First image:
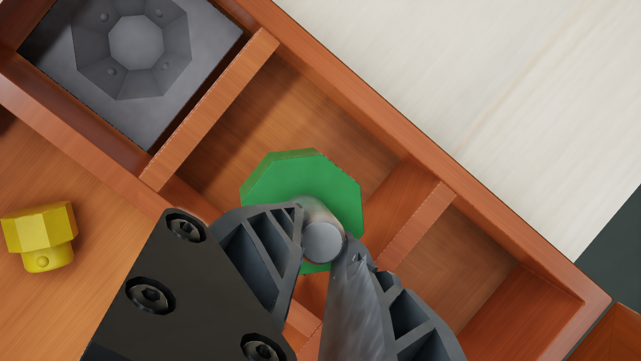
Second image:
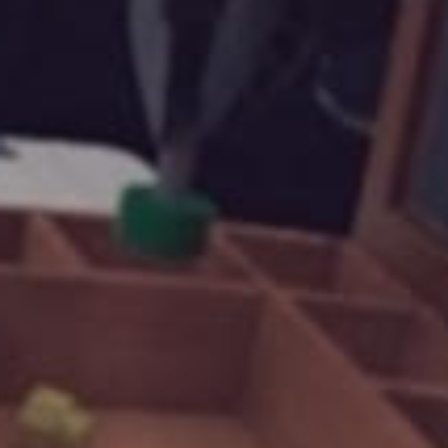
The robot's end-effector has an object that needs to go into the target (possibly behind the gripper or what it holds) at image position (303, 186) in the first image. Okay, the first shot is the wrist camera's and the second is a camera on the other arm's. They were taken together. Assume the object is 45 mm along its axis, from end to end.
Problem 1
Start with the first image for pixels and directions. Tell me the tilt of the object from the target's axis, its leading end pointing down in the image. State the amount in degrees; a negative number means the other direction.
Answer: 0
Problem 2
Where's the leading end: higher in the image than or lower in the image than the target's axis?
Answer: lower
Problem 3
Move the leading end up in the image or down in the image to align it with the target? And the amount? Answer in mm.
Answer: up, 4 mm
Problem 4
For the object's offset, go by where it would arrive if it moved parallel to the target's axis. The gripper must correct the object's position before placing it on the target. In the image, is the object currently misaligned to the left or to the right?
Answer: To the left
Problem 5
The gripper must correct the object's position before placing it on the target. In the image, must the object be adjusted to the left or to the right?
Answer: To the right
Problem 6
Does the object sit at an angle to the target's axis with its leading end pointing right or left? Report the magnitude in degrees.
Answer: left, 1°
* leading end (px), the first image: (296, 203)
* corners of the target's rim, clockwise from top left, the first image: (281, 41), (442, 180), (323, 322), (156, 193)
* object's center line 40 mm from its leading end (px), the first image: (318, 237)
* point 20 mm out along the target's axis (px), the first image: (312, 199)
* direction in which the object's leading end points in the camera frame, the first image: [-0.15, -0.15, 0.98]
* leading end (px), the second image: (160, 244)
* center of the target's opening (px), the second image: (151, 247)
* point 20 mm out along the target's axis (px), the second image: (160, 194)
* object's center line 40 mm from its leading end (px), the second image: (181, 134)
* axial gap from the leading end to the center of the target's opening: 3 mm
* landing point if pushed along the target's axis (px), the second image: (158, 253)
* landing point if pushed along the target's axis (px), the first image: (295, 201)
